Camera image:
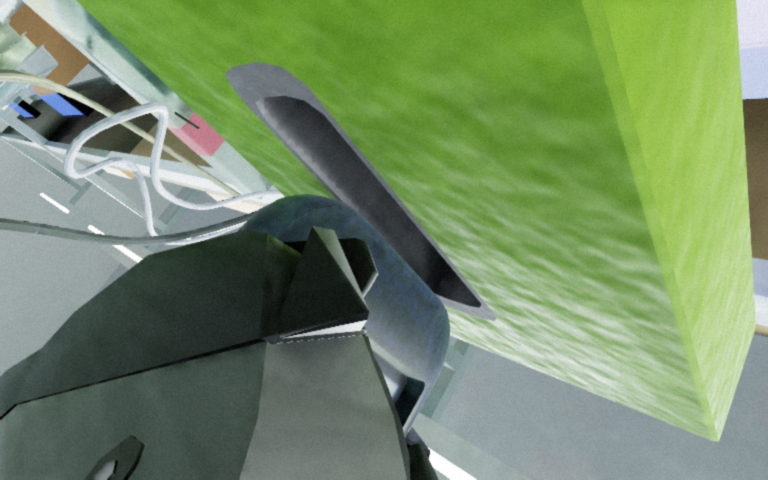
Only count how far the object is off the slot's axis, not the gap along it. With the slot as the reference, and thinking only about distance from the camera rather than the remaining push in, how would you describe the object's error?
Further from the camera than the target
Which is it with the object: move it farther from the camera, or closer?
Move it closer to the camera, 12.4 mm.
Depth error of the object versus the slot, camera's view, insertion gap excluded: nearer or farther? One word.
farther
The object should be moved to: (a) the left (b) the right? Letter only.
a
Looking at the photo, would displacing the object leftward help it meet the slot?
Yes
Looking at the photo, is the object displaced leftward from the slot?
No
